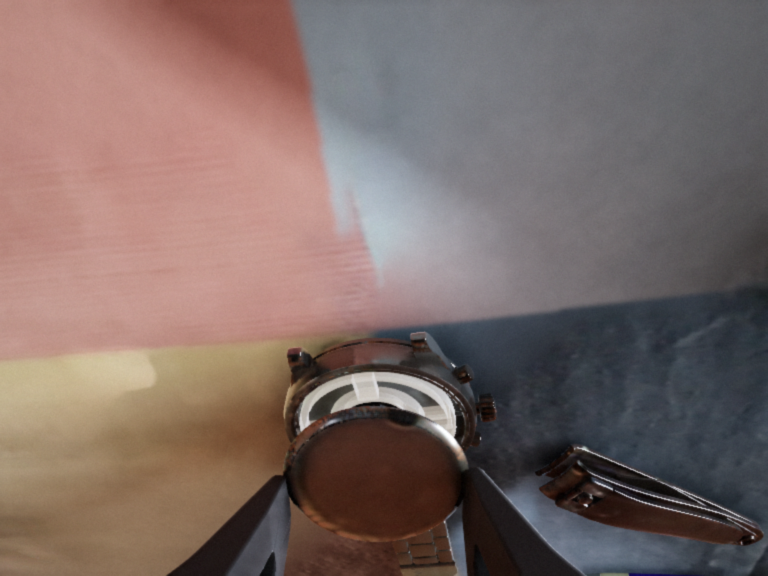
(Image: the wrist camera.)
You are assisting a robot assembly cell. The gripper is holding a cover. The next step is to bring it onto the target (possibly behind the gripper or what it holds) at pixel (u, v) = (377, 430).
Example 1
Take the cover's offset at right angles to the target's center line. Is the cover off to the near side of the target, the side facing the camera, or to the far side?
far

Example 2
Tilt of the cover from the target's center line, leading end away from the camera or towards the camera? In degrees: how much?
away, 11°

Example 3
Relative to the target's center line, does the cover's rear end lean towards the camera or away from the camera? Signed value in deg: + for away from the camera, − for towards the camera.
-11

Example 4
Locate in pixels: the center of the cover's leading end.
[376, 475]

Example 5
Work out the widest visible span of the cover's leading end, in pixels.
183 px

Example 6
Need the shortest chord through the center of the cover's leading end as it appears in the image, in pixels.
131 px

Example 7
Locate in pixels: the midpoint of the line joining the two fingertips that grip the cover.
[376, 492]

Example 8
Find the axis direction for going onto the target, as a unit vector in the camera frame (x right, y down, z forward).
[0.02, -0.61, 0.79]

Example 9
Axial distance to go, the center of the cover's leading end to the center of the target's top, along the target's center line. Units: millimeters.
10.6 mm

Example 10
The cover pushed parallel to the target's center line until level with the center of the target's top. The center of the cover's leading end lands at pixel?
[377, 433]

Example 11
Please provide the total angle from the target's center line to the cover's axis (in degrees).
11°
